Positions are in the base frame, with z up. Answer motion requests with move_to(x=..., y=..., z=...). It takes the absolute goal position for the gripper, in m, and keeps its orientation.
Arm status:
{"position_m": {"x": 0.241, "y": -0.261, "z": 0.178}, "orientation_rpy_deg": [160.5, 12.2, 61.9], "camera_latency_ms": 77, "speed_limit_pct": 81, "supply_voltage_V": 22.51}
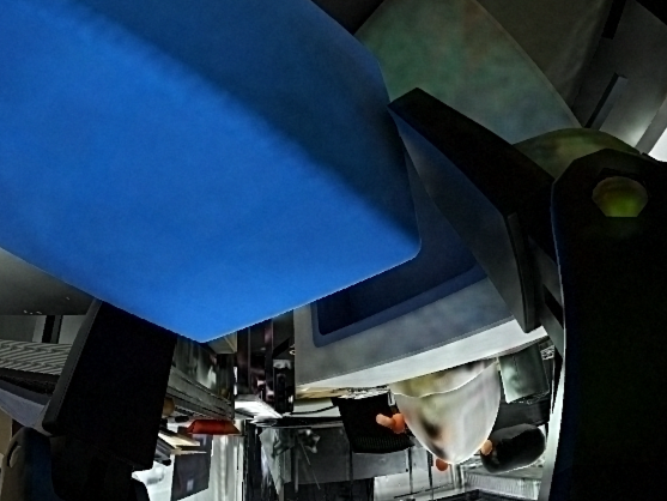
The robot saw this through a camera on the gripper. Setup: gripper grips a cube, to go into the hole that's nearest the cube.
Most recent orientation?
[160.5, 12.2, 61.9]
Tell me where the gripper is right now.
{"x": 0.241, "y": -0.261, "z": 0.178}
